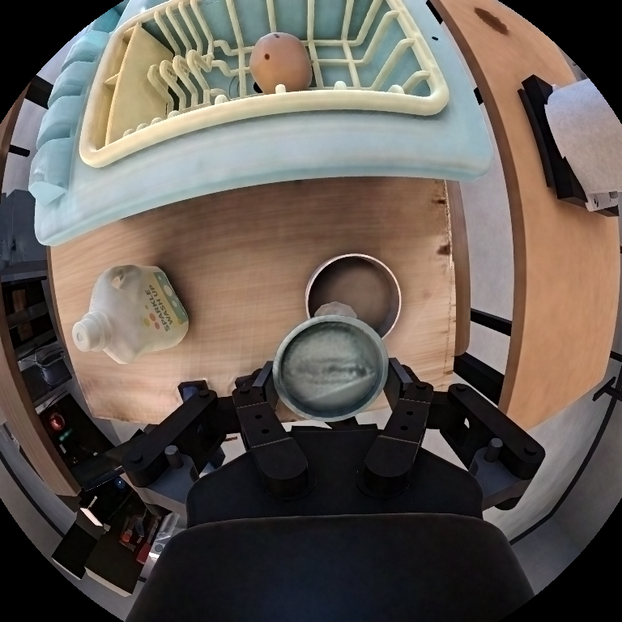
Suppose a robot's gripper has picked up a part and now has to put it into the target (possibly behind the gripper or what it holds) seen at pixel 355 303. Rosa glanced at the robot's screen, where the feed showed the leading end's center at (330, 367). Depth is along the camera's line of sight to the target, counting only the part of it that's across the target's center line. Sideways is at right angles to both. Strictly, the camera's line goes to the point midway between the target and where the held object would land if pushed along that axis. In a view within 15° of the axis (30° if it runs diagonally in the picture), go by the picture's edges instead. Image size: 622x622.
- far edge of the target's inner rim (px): (377, 341)
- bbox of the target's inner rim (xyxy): [308, 256, 399, 348]
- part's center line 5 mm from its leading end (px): (331, 371)
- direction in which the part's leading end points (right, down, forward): [-0.05, -0.18, 0.98]
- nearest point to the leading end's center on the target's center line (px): (362, 309)
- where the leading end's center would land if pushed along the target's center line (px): (327, 356)
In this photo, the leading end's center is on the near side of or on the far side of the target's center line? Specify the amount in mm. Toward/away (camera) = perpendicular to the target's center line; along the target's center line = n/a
far side, 20.2 mm
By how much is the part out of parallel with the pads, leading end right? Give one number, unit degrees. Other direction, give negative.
-6
